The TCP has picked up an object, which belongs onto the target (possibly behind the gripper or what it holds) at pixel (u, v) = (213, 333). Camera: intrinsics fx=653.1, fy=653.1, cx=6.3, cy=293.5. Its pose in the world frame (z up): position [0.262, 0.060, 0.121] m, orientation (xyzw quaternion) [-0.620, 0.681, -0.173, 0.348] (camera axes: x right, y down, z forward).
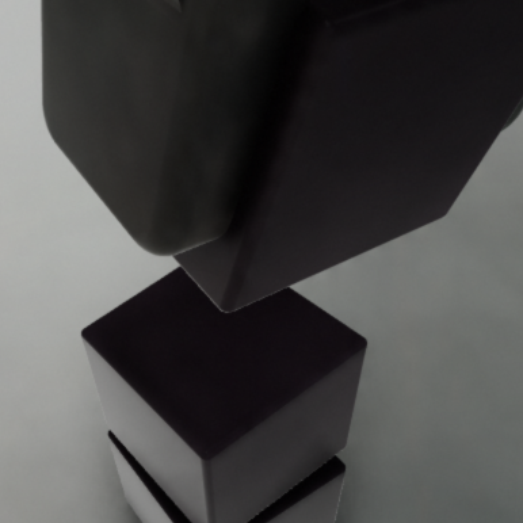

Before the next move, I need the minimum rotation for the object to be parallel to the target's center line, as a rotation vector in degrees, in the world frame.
[-13, 4, 0]
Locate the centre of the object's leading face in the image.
(247, 182)
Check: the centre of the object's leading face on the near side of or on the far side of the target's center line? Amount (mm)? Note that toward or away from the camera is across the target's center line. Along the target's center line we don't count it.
Near side, 1 mm
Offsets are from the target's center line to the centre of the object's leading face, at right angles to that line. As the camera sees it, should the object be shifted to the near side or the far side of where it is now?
the far side
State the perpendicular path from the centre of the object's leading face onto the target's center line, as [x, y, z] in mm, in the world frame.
[1.7, 3.9, 0.0]
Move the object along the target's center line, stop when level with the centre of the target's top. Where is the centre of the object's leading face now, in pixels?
(247, 339)
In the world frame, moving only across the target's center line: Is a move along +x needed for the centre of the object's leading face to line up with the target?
Yes
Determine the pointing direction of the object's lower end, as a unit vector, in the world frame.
[0.07, 0.22, -0.97]
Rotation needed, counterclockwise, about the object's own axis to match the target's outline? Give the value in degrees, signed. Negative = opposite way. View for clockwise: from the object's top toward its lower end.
5
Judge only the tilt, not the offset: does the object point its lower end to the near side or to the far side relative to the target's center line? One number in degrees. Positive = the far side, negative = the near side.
1
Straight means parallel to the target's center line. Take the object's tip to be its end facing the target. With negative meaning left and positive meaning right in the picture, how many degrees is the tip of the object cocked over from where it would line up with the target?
-13°
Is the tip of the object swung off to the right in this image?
No.
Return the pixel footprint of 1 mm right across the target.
8.1
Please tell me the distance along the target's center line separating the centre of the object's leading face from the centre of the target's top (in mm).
25 mm
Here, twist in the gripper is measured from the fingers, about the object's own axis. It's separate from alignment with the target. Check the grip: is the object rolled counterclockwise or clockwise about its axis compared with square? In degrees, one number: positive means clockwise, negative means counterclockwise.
-1
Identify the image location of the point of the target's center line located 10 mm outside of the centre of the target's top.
(209, 280)
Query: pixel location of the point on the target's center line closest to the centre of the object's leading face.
(203, 180)
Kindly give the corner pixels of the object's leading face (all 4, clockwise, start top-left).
(71, 150), (264, 84), (447, 219), (223, 320)
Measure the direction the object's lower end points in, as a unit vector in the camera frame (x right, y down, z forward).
[0.04, 0.64, 0.77]
